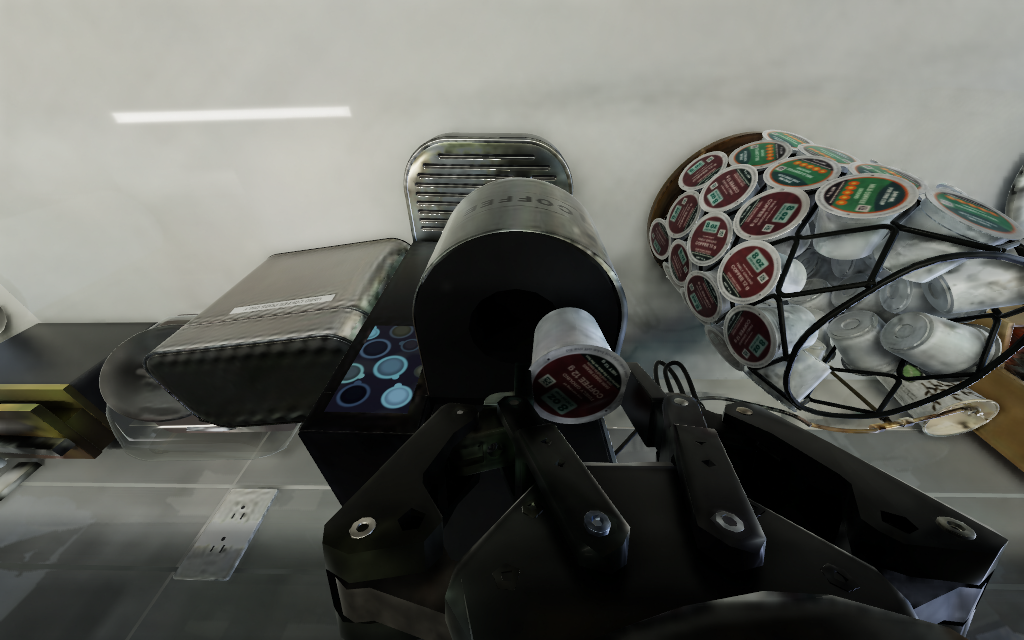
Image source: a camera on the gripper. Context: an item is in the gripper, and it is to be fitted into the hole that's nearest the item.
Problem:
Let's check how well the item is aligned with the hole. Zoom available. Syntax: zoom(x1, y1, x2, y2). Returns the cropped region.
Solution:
zoom(400, 150, 740, 490)
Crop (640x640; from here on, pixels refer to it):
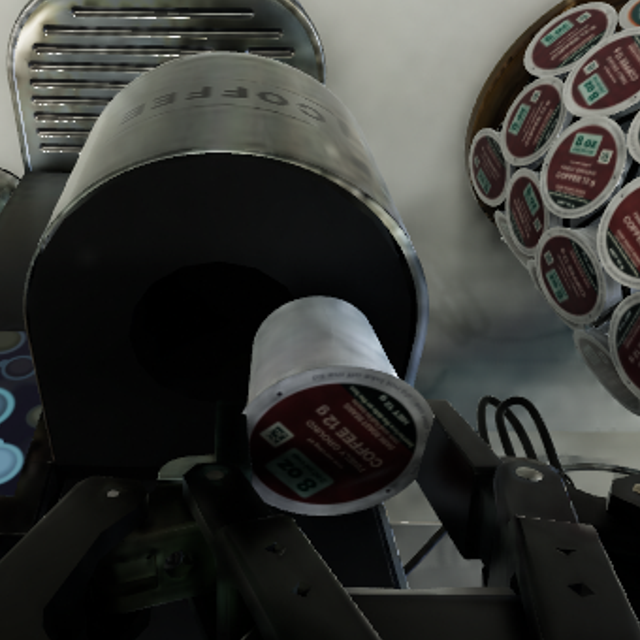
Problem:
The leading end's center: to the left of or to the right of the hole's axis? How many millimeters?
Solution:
28.7 mm right
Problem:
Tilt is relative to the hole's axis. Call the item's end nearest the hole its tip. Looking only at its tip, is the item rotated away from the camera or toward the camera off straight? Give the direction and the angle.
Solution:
Away from the camera, 4°
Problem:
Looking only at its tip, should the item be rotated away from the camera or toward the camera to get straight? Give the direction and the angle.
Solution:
Toward the camera, 4°
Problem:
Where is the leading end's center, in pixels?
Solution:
[311, 343]
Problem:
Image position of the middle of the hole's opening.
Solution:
[218, 337]
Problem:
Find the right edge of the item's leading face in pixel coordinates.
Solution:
[370, 339]
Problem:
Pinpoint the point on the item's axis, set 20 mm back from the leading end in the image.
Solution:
[319, 384]
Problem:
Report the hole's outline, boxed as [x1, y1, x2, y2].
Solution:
[130, 262, 307, 401]
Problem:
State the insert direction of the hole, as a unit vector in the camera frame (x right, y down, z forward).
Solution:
[0.03, -0.60, 0.80]
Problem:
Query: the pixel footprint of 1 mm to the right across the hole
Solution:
3.2
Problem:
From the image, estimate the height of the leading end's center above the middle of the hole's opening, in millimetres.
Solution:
4.4
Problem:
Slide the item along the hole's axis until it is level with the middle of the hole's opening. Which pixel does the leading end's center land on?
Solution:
[310, 334]
